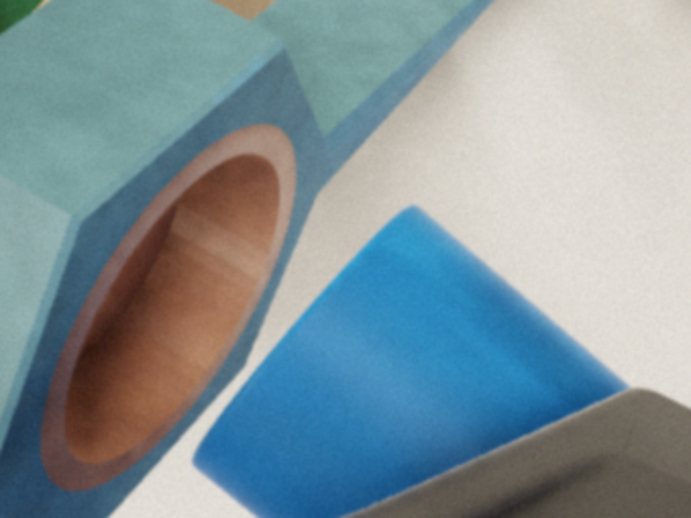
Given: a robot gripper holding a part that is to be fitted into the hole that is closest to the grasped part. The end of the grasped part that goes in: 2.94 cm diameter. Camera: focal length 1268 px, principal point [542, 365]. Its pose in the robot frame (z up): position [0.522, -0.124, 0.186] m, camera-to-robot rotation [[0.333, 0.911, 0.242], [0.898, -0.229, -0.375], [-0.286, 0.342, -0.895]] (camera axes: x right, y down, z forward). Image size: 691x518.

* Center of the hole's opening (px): [180, 310]
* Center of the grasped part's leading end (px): [303, 331]
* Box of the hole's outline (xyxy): [64, 153, 279, 463]
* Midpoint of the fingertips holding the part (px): [571, 513]
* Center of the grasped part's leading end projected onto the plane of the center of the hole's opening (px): [195, 269]
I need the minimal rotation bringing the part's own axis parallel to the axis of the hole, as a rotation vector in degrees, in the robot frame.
[3, -3, 15]
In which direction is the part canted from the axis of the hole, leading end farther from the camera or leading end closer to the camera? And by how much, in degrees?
Closer, 12 degrees
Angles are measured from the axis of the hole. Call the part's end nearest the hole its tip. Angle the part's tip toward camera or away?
away
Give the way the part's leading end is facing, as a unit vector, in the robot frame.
[-0.86, -0.50, 0.08]
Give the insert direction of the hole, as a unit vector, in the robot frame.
[-0.71, -0.70, 0.00]
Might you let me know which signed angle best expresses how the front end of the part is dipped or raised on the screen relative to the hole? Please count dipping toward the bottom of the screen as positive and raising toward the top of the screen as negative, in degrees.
-10°
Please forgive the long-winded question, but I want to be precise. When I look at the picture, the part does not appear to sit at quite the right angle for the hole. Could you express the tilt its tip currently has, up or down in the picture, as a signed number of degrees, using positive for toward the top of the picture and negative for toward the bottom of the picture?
+10°
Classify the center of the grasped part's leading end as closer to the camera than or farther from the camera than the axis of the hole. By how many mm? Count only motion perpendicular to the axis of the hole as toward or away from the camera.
Closer, 2.2 mm
